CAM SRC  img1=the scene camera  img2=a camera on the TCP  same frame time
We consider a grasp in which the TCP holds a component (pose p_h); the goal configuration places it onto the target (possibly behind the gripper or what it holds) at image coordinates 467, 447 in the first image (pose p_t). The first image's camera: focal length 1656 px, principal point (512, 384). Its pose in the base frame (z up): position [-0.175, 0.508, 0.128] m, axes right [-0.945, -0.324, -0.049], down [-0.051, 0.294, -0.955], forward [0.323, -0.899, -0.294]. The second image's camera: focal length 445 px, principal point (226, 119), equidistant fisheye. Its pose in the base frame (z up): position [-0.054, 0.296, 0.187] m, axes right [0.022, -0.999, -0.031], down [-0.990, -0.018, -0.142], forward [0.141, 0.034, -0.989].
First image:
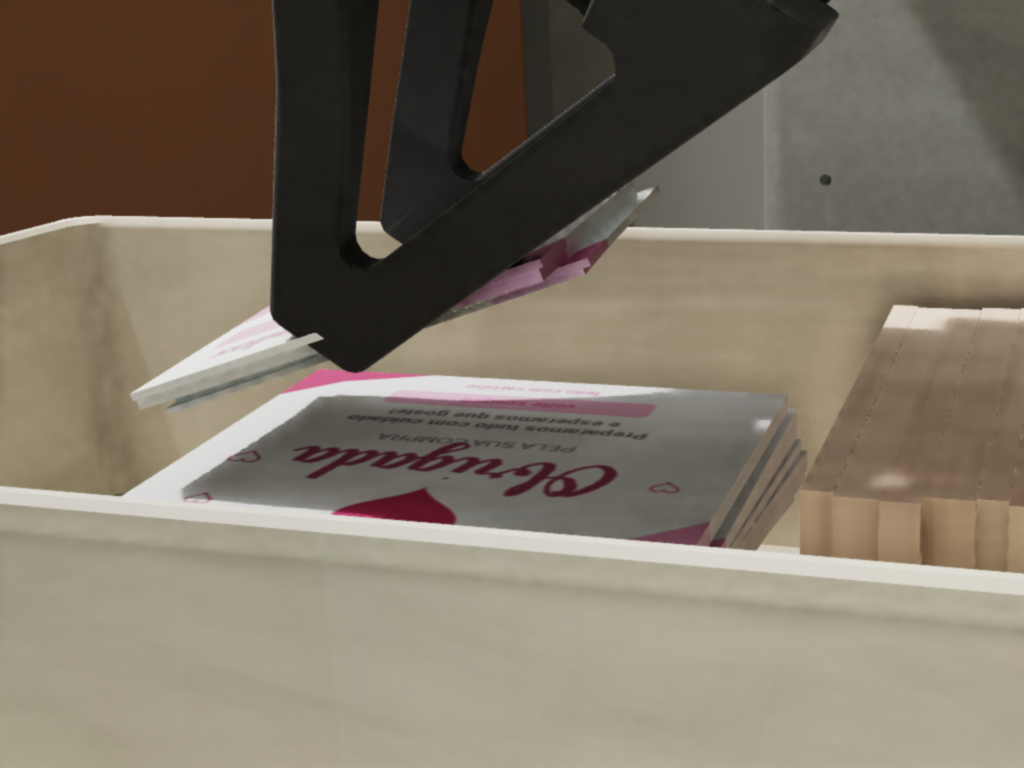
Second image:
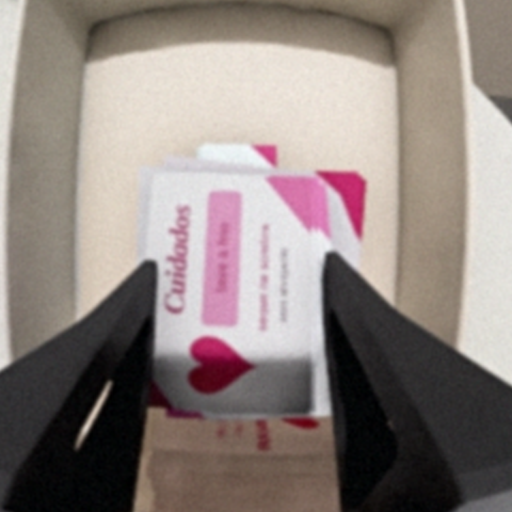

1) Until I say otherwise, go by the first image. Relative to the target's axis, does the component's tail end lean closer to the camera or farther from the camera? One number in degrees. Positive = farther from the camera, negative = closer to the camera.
5.5

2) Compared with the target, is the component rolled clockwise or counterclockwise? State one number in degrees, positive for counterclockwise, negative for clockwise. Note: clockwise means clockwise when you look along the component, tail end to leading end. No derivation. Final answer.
0.3

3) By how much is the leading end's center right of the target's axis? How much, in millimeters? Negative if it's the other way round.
-5

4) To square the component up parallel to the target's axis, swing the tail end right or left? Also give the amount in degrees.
18.3 degrees right

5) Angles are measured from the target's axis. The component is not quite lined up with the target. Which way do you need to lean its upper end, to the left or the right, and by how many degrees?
To the right, 18.3°

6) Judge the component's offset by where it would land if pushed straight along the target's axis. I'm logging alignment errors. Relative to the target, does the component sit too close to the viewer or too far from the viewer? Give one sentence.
It sits too far from the viewer.

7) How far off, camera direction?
3 mm too far from the camera.
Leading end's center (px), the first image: (424, 301)
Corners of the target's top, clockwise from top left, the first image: (93, 512), (318, 366), (790, 391), (685, 566)
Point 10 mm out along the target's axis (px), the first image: (463, 382)
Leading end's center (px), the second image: (250, 298)
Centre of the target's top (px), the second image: (245, 298)
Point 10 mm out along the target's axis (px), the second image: (246, 306)
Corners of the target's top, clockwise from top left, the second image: (138, 165), (359, 170), (345, 408), (137, 403)
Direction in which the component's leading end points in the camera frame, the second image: [0.06, 0.46, 0.89]
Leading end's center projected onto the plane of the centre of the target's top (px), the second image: (249, 281)
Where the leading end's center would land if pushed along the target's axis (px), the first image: (434, 443)
